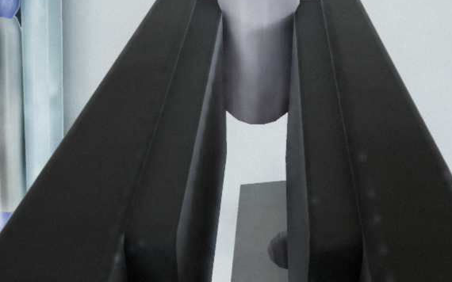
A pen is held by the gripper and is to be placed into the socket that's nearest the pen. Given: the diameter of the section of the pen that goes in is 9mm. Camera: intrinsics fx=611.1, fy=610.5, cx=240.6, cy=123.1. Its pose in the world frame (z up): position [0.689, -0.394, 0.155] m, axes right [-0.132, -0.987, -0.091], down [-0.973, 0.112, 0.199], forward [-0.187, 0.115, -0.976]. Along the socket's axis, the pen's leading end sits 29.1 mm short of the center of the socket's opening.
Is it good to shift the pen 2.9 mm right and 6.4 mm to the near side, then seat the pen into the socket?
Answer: Not yet. That move goes the wrong way. Swing the pen's rear end 7.9° left and 9.7° to the far side, pivoting on its leading end. Shift the pen 2.9 mm right and 6.4 mm to the far side. Then push it straight in.

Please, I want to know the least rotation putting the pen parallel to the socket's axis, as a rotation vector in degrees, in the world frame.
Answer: [-3, 9, 8]

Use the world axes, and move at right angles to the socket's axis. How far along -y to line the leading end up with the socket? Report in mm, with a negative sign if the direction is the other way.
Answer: 2.4

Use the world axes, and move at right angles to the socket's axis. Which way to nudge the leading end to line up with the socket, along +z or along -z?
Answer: -z

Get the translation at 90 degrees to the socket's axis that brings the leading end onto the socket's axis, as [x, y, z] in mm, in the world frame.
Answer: [2.1, -2.4, -6.3]

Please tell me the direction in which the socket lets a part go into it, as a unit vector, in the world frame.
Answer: [-0.95, 0.00, -0.31]
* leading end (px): (257, 106)
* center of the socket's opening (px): (299, 247)
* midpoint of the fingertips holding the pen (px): (257, 81)
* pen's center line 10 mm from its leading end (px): (258, 37)
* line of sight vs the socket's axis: 49.0°
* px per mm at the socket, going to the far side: 4.3
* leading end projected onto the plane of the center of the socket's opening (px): (285, 279)
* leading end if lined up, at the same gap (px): (276, 81)
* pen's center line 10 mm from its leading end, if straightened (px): (245, 31)
